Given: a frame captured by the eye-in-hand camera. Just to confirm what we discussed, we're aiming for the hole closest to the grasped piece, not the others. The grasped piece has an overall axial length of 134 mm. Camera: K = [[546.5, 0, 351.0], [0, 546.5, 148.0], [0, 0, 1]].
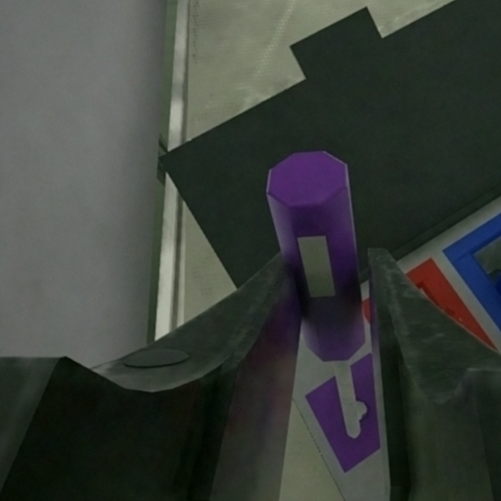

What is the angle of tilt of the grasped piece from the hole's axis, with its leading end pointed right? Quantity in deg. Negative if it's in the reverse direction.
1
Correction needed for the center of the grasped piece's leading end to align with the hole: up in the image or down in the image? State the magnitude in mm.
10.0 mm up
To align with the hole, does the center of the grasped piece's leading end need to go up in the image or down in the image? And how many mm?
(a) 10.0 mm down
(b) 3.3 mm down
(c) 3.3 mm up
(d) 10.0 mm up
d
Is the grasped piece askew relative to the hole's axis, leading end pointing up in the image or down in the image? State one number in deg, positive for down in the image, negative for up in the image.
20
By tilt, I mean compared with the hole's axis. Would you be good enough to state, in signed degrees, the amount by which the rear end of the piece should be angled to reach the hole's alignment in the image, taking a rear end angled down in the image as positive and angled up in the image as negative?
+20°
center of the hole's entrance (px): [358, 410]
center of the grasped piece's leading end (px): [354, 434]
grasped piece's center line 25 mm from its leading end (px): [348, 404]
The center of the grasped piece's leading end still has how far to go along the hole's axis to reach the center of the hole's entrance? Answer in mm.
Can't tell exactly from nearly end-on: about 8 to 35 mm. A side view would settle it.
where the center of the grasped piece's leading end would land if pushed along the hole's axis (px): [358, 436]
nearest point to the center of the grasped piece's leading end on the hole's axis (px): [353, 405]
